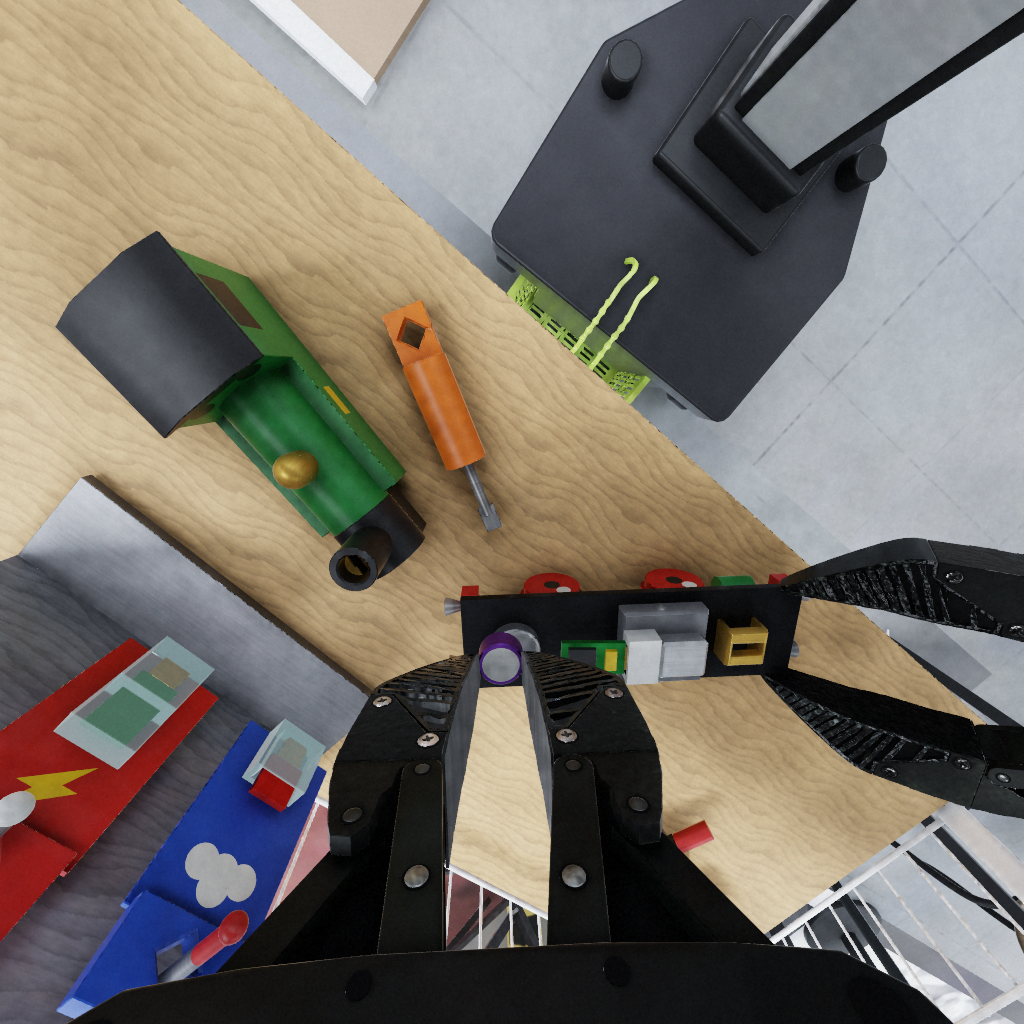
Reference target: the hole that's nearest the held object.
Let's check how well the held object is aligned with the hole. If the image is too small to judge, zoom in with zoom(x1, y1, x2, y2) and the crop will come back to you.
zoom(440, 590, 560, 710)
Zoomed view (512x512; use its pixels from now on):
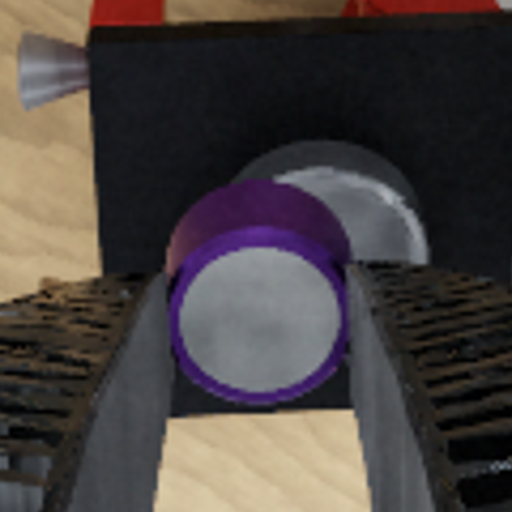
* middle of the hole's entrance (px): (321, 263)
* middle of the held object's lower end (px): (259, 262)
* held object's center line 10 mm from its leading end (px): (259, 320)
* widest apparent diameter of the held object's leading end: 186 px
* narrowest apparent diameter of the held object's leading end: 168 px
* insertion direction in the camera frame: [-0.04, -0.30, 0.95]
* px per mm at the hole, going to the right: 9.4
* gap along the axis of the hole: 14.6 mm
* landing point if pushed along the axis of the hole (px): (258, 176)
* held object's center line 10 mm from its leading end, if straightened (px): (260, 328)
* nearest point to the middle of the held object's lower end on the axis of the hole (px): (327, 353)
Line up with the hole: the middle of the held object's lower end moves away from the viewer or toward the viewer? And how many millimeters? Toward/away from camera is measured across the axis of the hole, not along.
away, 11.0 mm
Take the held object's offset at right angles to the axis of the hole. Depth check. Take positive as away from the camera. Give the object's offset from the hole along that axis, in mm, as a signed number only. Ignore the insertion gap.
-11.0
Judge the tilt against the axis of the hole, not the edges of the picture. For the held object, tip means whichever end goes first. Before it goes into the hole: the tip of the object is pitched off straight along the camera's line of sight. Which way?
Away from the lens
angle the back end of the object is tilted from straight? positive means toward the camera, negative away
+5°
